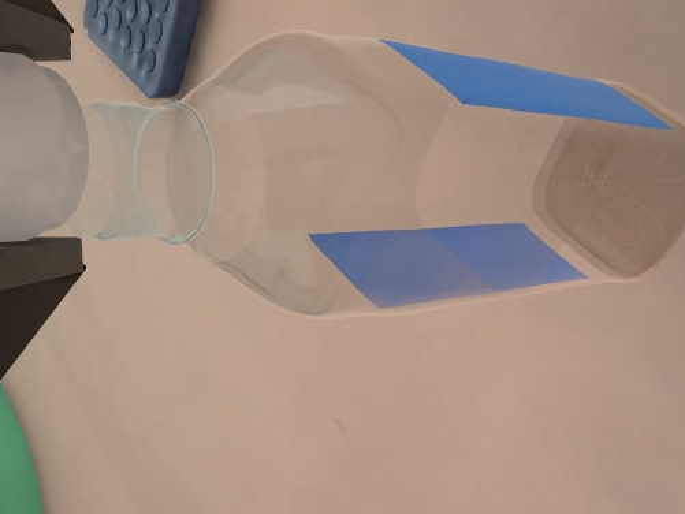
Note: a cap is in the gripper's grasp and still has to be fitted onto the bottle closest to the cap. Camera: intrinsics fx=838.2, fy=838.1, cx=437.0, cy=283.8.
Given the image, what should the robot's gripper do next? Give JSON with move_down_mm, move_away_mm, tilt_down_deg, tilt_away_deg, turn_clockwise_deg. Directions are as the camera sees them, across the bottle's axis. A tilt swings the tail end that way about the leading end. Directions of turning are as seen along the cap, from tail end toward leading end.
{"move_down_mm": 3.9, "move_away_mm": 0.1, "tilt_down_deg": 0, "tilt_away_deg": 8, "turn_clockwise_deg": 0}

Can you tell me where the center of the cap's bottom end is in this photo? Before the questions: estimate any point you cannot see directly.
(42, 149)

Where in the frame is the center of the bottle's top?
(93, 171)

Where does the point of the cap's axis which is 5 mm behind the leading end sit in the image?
(14, 148)

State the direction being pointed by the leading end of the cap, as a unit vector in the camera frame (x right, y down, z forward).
[0.57, -0.10, 0.82]

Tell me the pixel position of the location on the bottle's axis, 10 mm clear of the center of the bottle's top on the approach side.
(39, 171)

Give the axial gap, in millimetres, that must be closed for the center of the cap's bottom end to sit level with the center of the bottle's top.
9.4 mm

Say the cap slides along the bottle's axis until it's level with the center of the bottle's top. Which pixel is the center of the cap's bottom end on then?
(93, 150)

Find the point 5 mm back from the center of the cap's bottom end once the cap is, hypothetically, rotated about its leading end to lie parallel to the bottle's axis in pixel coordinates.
(13, 148)
